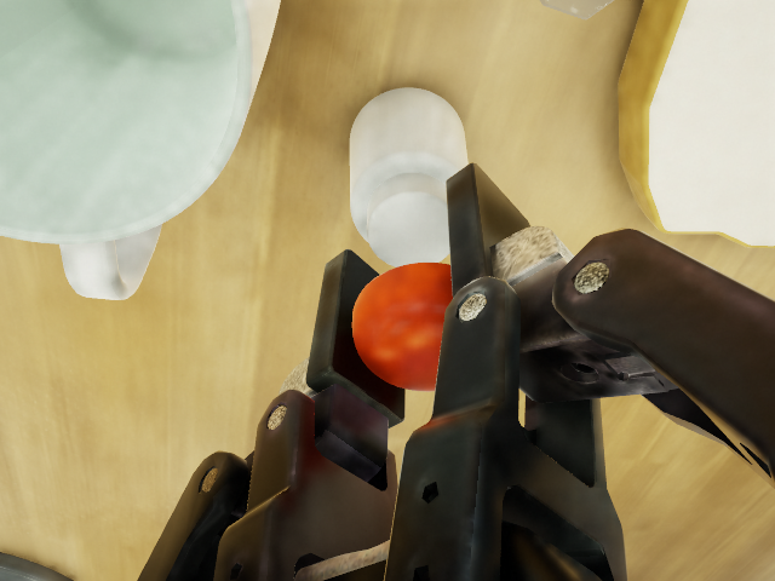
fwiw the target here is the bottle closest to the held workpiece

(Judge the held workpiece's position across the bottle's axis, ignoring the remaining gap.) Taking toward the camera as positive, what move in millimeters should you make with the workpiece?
1.3 mm
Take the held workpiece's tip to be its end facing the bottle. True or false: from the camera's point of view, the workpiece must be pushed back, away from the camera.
False
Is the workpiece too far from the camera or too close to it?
Too far from the camera, by 1.3 mm.
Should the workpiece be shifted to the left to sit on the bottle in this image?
Yes
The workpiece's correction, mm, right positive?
-1.8 mm
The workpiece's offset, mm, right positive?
1.8 mm
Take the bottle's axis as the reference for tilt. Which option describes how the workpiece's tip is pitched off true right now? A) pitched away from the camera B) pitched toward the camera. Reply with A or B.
B
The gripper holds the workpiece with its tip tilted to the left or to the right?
The tip is tilted to the right.
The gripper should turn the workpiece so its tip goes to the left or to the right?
So the tip goes to the left.
